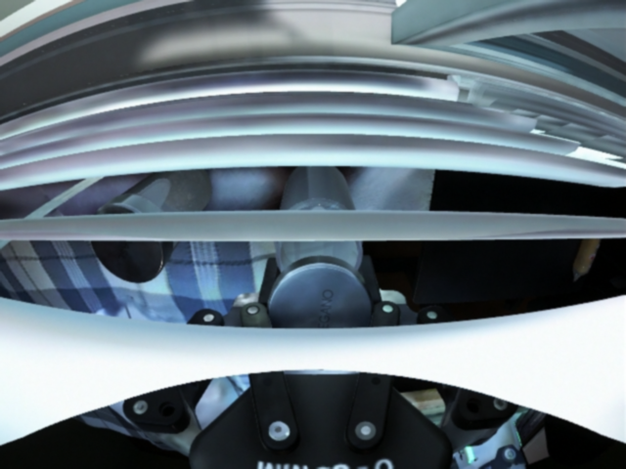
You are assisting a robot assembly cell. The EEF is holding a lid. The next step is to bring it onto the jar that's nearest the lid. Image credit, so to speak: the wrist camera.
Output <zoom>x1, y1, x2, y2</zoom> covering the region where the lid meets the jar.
<zoom>260, 160, 480, 380</zoom>
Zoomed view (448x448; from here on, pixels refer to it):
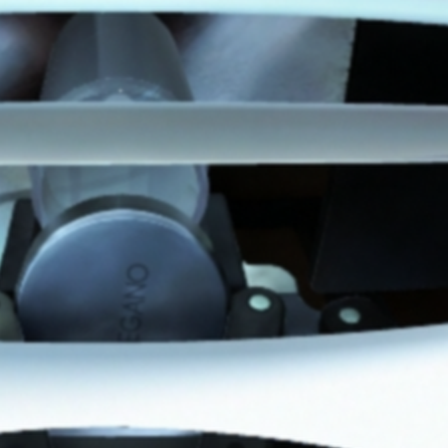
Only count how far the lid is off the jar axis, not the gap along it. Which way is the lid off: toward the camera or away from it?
Away from the camera, 19.5 mm.
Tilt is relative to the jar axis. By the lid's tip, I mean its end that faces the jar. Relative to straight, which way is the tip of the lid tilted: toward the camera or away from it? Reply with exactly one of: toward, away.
away
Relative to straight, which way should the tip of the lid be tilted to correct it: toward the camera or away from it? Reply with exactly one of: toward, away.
toward
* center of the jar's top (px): (120, 195)
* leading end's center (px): (121, 289)
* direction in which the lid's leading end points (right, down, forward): [0.00, -0.21, 0.98]
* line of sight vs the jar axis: 31 degrees
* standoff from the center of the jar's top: 0.80 cm
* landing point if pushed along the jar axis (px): (120, 267)
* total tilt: 15 degrees
